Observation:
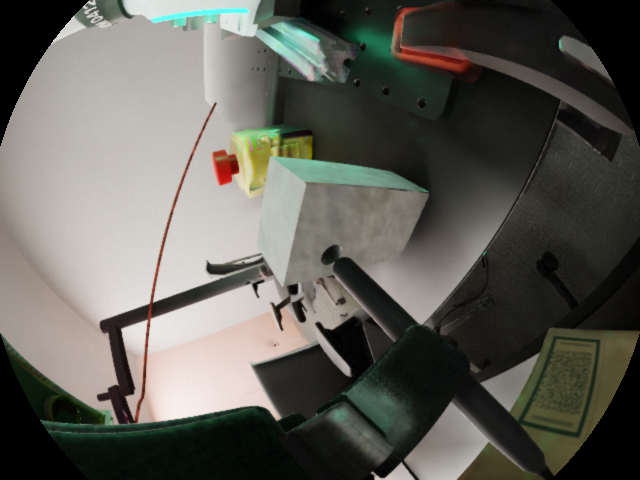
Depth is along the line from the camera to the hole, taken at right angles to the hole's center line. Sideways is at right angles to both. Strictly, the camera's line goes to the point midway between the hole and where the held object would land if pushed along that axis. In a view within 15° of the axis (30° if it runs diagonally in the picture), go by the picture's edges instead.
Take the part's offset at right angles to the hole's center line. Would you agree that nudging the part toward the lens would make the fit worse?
Yes
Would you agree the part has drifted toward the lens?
Yes
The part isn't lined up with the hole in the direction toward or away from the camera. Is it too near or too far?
Too near
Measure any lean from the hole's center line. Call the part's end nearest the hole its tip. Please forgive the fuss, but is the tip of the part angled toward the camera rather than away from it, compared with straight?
No
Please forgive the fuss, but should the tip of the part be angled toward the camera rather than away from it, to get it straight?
Yes
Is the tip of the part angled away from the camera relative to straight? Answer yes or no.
yes
